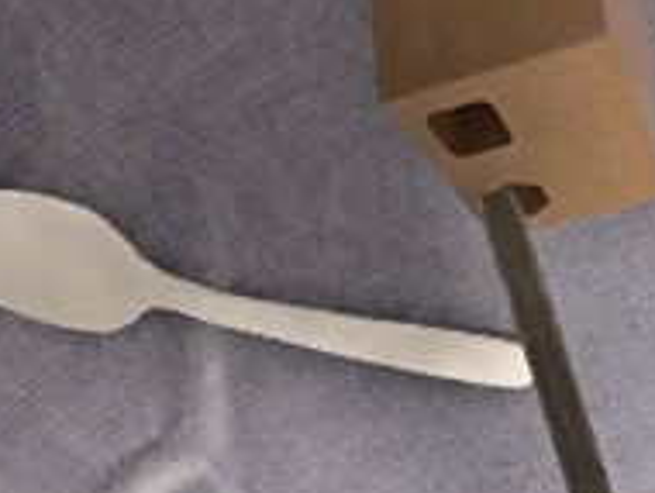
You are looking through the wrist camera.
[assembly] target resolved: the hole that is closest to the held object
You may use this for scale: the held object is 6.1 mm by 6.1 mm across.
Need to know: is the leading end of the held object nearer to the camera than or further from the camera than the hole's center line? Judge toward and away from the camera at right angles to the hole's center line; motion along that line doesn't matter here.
further

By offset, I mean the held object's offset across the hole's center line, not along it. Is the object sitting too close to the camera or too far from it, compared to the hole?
Too far

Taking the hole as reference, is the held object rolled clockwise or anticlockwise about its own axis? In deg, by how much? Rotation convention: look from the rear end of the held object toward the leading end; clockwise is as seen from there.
Can't tell exactly from this view: somewhere between 19 degrees clockwise and 12 degrees anticlockwise. I'd look again from closer, or from another side.

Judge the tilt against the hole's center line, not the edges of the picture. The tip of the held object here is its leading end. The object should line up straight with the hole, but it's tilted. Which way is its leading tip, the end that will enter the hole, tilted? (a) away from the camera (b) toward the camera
a

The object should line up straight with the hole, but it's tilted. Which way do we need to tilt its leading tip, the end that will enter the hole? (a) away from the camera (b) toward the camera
b

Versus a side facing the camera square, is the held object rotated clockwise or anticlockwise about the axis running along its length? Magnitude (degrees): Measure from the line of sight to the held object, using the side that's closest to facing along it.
Can't tell exactly from this view: somewhere between 4 degrees clockwise and 26 degrees anticlockwise. I'd look again from closer, or from another side.

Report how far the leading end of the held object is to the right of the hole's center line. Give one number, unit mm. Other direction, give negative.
3
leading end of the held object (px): (496, 196)
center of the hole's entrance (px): (470, 130)
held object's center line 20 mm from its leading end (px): (532, 309)
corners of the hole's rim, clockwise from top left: (420, 117), (488, 97), (517, 142), (454, 160)
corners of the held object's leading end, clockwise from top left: (474, 191), (509, 179), (517, 201), (484, 212)
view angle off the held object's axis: 55 degrees
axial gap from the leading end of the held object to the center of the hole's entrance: 9 mm
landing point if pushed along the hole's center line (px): (491, 145)
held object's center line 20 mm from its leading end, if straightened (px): (509, 314)
